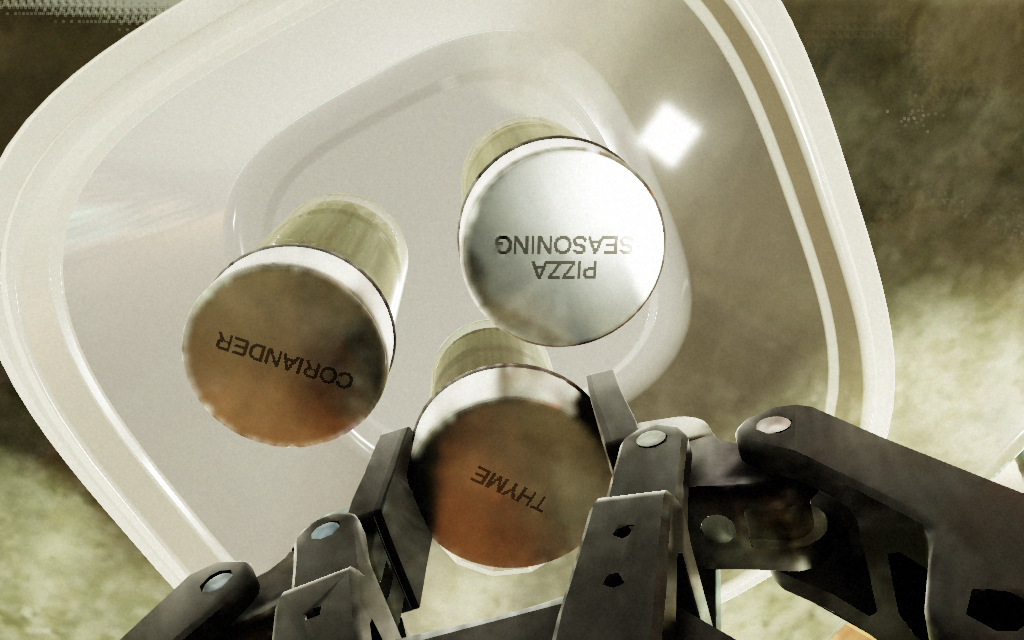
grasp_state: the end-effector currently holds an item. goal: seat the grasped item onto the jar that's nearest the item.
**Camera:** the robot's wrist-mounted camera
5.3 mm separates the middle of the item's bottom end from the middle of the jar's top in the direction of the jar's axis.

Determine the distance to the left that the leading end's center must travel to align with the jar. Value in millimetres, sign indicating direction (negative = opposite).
2.7

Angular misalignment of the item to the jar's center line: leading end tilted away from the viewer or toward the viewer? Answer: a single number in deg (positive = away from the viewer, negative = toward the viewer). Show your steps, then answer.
If it were straight, the item would be seen about 31° from end-on
It's seen about 33° from end-on
Its tail end leans 33 - 31 = 2° away from the viewer, so its leading end points toward the viewer
=> -2

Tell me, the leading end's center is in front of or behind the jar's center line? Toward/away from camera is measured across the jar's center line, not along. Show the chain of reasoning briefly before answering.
Leading end at (510, 450), jar at (506, 513)
Gap along the axis ≈ 5.3 mm
Pushed straight on, it lands at (508, 438)
Its miss has a component of 73.9 px toward the viewer
Scale that way ≈ 3.59 px/mm
Offset = 73.9 / 3.59 = 20.6 mm
=> In front

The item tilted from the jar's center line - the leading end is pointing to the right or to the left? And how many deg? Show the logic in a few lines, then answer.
Leading end at (510, 450)
10 mm back along its center line: (510, 476)
If it were straight, that would be at (513, 474)
The difference has a component of 3.1 px to the left
At about 4.68 px/mm, that's 3.1 / 4.68 = 0.7 mm
Its tail end leans asin(0.7 / 10) = 4° that way, so its leading end points to the right
=> 4° right
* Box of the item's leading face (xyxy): [412, 362, 608, 529]
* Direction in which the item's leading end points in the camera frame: [-0.01, -0.39, 0.92]
